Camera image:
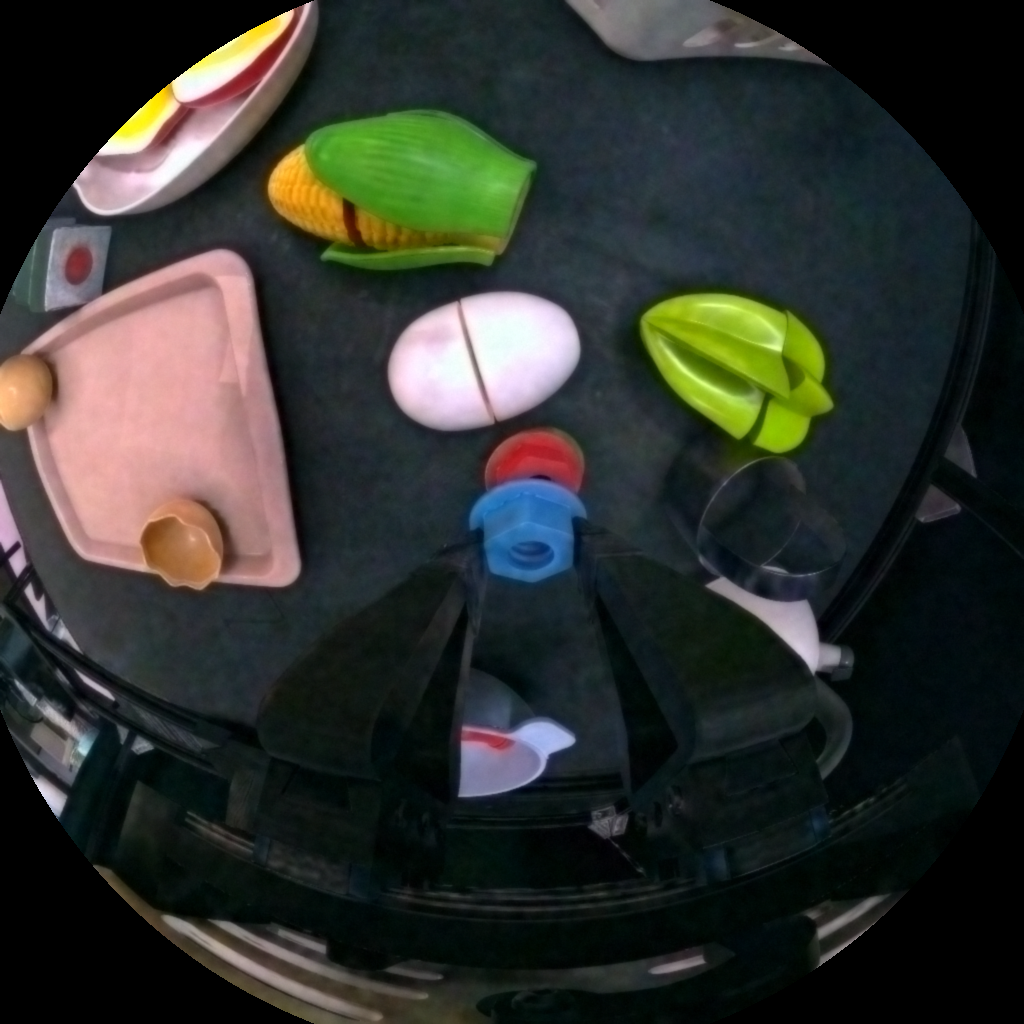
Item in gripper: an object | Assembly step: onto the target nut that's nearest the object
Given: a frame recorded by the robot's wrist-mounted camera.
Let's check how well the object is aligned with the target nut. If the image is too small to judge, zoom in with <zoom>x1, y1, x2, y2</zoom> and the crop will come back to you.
<zoom>410, 420, 580, 590</zoom>
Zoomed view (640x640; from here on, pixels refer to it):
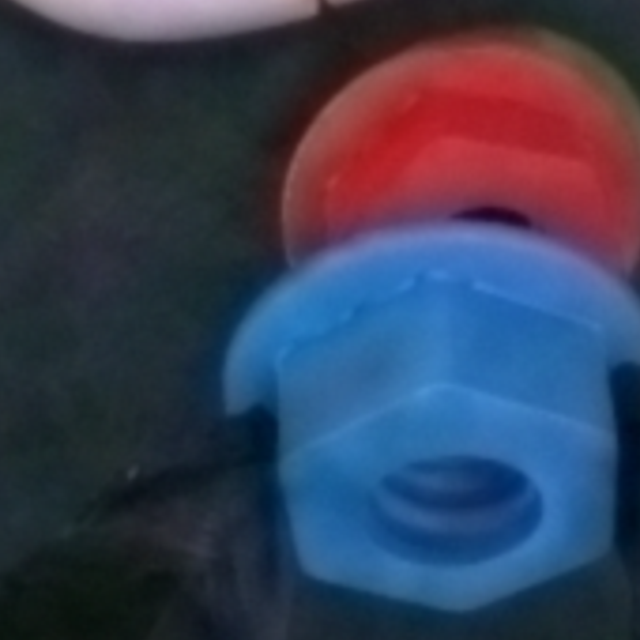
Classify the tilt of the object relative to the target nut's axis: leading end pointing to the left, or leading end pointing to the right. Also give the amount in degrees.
Right, 6°
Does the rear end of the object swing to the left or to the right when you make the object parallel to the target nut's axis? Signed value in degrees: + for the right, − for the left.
6
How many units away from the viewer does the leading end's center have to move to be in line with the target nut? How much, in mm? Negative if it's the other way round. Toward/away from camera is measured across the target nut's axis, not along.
-1
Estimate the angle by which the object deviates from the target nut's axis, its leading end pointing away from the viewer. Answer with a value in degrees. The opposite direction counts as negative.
-14
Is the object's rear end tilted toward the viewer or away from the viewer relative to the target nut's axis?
Away
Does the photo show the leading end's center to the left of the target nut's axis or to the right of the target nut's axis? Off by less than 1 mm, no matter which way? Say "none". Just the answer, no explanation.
Left
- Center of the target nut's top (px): (486, 277)
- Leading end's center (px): (444, 380)
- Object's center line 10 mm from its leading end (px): (450, 480)
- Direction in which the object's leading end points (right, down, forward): [-0.02, -0.72, 0.70]
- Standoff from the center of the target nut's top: 12 mm
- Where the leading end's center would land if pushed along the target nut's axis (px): (428, 302)
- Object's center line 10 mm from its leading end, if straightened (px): (458, 454)
